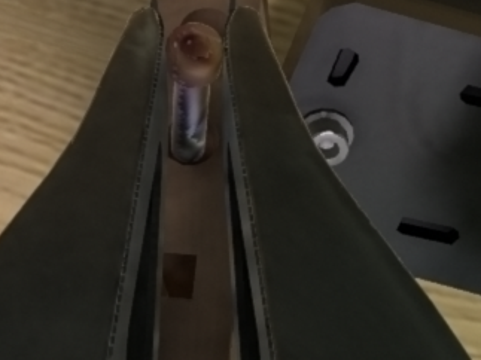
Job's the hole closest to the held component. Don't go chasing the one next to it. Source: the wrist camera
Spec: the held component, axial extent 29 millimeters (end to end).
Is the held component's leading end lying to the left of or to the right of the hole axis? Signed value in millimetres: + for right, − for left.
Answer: -1
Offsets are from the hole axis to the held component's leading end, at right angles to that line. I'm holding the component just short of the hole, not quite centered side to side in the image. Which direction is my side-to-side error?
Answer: Leftward.
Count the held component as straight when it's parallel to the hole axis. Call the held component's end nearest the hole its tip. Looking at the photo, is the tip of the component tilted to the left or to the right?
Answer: To the left.
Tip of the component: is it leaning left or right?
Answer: Left.
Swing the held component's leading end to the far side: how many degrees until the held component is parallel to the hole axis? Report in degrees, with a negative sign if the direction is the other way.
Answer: -2
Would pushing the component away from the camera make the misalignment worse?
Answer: No
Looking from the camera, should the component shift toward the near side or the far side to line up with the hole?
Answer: Far side
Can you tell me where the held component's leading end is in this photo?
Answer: [188, 149]
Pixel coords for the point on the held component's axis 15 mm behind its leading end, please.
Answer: [190, 96]
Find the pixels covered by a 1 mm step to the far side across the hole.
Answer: 5.2
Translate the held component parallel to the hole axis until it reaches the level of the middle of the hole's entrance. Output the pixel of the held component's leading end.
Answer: [189, 156]
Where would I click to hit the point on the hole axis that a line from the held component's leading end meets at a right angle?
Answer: [188, 132]
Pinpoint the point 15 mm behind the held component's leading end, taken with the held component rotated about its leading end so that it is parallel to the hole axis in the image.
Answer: [175, 96]
